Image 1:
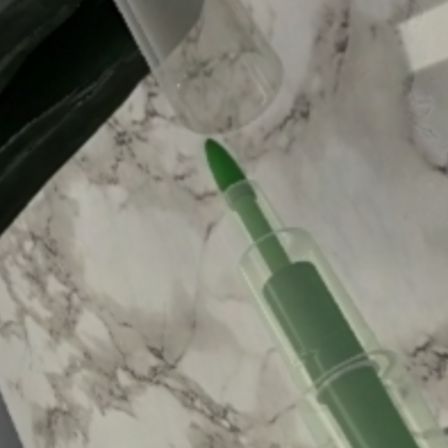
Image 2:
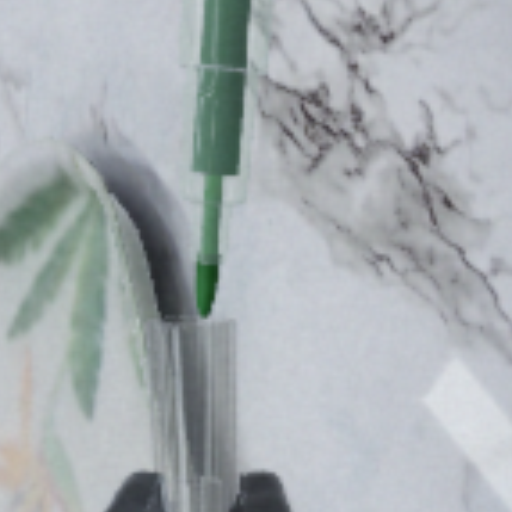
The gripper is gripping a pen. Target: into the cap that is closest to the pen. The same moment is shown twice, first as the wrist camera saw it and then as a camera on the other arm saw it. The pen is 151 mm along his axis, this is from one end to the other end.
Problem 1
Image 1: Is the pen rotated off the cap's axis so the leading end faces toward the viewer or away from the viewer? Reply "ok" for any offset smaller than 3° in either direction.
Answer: toward

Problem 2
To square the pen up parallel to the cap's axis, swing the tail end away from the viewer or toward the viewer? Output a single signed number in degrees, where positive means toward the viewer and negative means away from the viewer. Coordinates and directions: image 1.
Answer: +6

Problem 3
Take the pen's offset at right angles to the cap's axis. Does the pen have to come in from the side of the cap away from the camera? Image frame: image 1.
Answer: Yes

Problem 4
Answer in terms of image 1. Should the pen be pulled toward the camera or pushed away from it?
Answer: pulled
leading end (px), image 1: (207,139)
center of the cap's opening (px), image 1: (230,91)
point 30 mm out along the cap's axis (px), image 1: (388,354)
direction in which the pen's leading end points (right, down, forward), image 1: [-0.48, -0.84, 0.26]
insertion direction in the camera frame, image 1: [-0.47, -0.81, 0.36]
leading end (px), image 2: (204,318)
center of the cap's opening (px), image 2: (191,321)
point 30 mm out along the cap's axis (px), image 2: (187,52)
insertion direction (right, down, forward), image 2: [0.01, 0.99, 0.15]
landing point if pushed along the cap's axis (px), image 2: (204,324)
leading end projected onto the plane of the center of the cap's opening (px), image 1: (204,134)

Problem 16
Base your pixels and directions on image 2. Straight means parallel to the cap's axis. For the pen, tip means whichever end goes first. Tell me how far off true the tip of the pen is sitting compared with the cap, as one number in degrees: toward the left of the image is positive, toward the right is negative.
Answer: 5°
